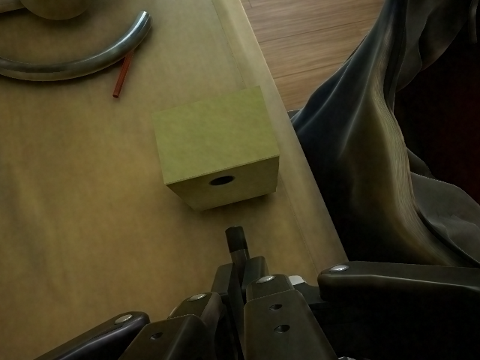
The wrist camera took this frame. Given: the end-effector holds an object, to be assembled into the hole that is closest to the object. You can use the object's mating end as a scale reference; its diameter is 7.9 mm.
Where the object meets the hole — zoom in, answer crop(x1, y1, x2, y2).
crop(130, 120, 300, 290)
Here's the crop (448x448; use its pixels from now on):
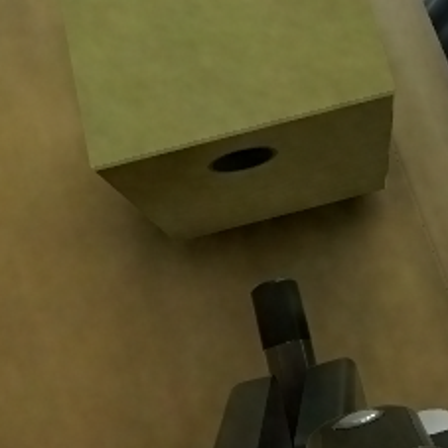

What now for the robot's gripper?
Tilt the object's rear end 2° away from the camera, pivoting on its leading end. Then guide it straight in.
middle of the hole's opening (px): [242, 160]
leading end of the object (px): [272, 282]
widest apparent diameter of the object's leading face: 49 px
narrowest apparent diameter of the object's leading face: 10 px
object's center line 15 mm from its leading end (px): [294, 375]
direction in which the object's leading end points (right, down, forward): [-0.24, -0.92, 0.32]
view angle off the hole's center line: 73°
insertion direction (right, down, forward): [-0.23, -0.93, 0.28]
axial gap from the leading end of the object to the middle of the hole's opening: 21 mm
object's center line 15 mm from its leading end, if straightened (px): [294, 375]
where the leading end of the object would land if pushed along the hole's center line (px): [243, 160]
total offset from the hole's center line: 0 mm
